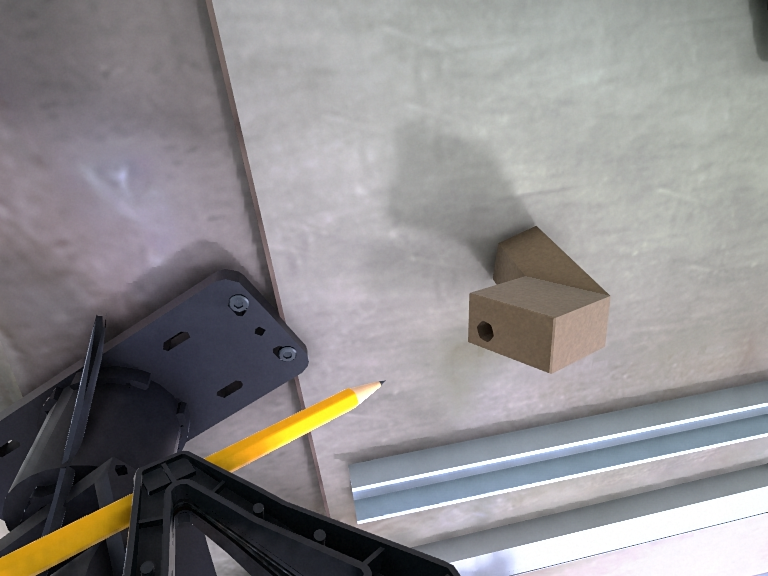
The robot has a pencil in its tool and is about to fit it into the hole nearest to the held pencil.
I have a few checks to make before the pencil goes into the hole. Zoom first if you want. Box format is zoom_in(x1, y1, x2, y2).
zoom_in(280, 230, 550, 500)
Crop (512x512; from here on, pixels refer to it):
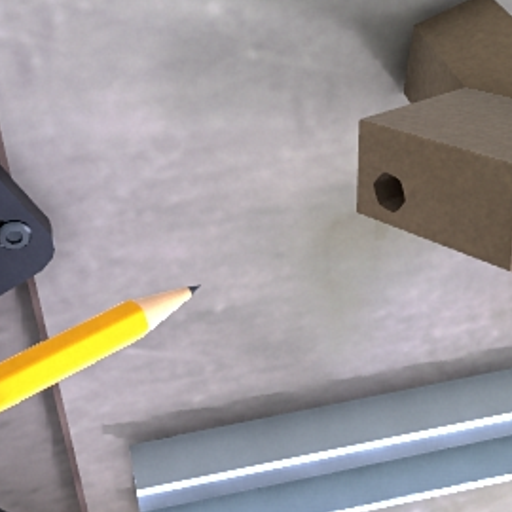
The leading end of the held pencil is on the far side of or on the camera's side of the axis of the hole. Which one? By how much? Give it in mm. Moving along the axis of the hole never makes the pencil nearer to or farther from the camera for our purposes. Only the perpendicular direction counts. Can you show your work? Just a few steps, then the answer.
Leading end at [201, 285], hole at [389, 192]
Gap along the axis ≈ 51.4 mm
Pushed straight in, it lands at [382, 214]
Its miss has a component of 14.2 px away from the camera
Scale that way ≈ 3.3 px/mm
Offset = 14.2 / 3.3 = 4.3 mm
=> 4.3 mm to the far side
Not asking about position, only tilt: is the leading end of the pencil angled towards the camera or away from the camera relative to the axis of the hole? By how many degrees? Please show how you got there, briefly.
Leading end at [201, 285]
30 mm back along its center line: [72, 350]
If it were straight, that would be at [64, 338]
The difference has a component of 2.3 px towards the camera
At about 2.62 px/mm, that's 2.3 / 2.62 = 0.9 mm
Its rear end leans asin(0.9 / 30) = 2° that way, so its leading end points away from the camera
=> 2° away
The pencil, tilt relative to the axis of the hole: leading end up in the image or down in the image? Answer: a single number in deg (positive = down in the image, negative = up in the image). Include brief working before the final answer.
Leading end at [201, 285]
30 mm back along its center line: [72, 350]
If it were straight, that would be at [64, 338]
The difference has a component of 13.7 px down in the image
At about 5.99 px/mm, that's 13.7 / 5.99 = 2.3 mm
Its rear end leans asin(2.3 / 30) = 4° that way, so its leading end points up in the image
=> -4
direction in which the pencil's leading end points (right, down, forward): [0.73, -0.26, 0.63]
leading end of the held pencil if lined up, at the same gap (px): [206, 260]
